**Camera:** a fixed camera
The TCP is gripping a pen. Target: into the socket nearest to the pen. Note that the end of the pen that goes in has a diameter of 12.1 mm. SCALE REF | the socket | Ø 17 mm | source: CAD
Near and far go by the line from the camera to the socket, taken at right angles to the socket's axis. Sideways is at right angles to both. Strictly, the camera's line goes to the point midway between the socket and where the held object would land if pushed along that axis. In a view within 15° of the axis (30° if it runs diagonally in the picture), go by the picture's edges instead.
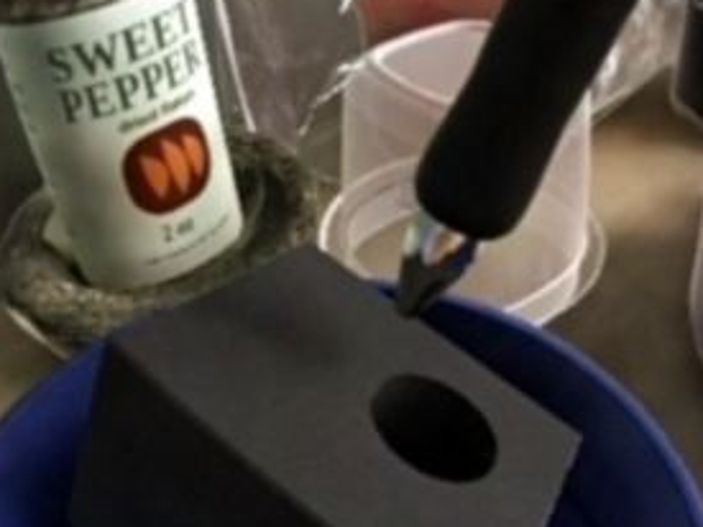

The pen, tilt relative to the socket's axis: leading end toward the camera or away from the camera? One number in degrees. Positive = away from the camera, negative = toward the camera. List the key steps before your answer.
If it were straight, the pen would be seen about 59° from end-on
It's seen about 57° from end-on
Its tail end leans 59 - 57 = 2° toward the camera, so its leading end points away from the camera
=> +2
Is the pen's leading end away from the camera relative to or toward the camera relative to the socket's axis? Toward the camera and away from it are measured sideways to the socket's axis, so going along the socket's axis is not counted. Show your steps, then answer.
Leading end at (404, 312), socket at (435, 425)
Gap along the axis ≈ 10.5 mm
Pushed straight in, it lands at (367, 375)
Its miss has a component of 4.8 px away from the camera
Scale that way ≈ 5.09 px/mm
Offset = 4.8 / 5.09 = 0.9 mm
=> Away
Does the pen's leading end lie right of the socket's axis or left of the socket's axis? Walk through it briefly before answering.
Leading end at (404, 312), socket at (435, 425)
Gap along the axis ≈ 10.5 mm
Pushed straight in, it lands at (367, 375)
Its miss has a component of 85.0 px left
Scale that way ≈ 8.33 px/mm
Offset = 85.0 / 8.33 = 10.2 mm
=> Left
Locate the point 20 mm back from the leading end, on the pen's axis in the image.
(485, 162)
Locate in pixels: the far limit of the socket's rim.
(455, 390)
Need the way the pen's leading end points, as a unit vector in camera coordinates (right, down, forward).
[-0.38, 0.80, 0.46]
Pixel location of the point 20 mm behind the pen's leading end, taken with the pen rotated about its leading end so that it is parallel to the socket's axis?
(490, 163)
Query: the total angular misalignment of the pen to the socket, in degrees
2
